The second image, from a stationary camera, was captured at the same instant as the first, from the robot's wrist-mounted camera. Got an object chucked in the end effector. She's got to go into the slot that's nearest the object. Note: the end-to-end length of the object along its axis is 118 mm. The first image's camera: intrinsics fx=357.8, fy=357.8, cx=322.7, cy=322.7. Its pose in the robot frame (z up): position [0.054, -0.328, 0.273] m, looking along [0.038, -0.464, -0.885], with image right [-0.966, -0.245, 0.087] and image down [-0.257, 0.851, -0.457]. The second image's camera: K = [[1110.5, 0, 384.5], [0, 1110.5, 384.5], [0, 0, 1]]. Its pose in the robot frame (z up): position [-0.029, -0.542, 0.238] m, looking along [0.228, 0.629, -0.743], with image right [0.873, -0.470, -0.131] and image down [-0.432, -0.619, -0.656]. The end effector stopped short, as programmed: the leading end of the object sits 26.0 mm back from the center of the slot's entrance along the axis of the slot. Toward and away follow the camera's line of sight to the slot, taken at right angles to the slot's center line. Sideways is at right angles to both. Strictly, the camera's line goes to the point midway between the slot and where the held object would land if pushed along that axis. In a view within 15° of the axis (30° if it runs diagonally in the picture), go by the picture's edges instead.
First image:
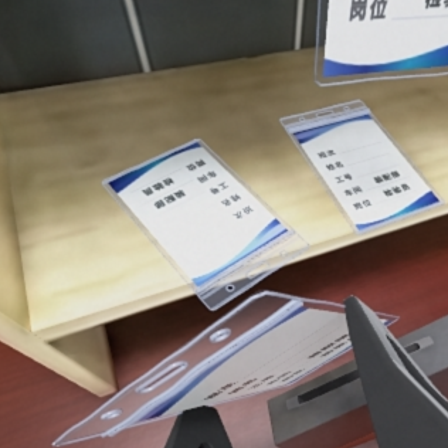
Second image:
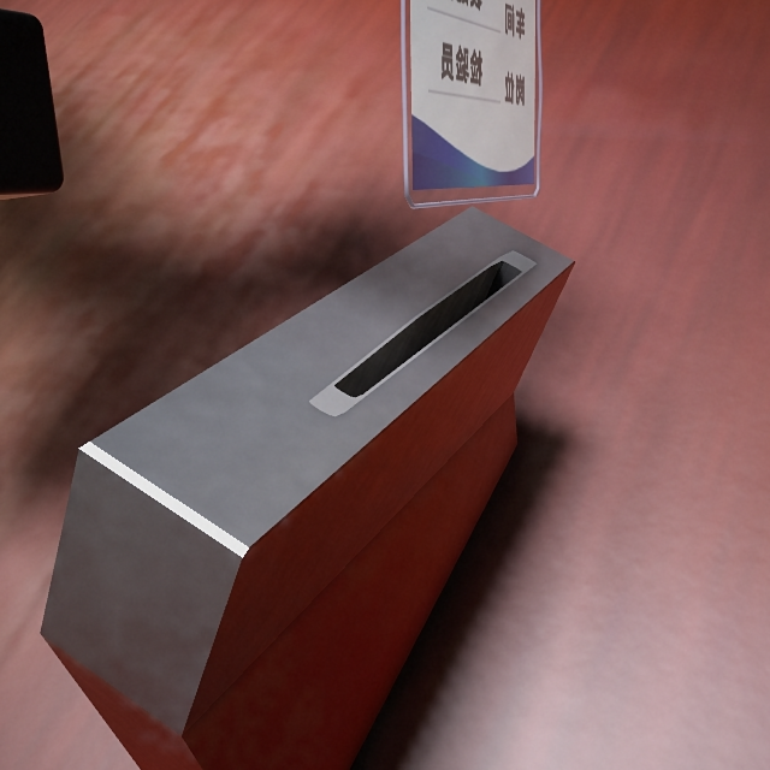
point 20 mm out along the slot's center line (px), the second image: [474, 232]
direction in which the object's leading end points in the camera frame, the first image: [0.41, 0.03, 0.91]
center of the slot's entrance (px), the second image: [438, 319]
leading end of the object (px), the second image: [482, 202]
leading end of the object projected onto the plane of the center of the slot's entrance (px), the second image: [435, 318]
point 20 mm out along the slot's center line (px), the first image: [344, 358]
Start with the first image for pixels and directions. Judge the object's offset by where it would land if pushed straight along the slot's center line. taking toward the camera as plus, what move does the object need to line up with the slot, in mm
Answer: -0.7 mm
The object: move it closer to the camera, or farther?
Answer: Farther
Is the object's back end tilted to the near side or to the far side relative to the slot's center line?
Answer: near side
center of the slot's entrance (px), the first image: [356, 374]
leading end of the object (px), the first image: [341, 353]
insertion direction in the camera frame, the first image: [0.39, 0.52, 0.76]
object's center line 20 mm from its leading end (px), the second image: [481, 90]
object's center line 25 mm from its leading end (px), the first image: [321, 356]
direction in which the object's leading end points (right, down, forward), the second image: [0.02, 0.98, 0.18]
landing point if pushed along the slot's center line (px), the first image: [357, 374]
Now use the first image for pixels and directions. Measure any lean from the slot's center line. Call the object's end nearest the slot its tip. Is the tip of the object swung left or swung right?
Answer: It's swung right.
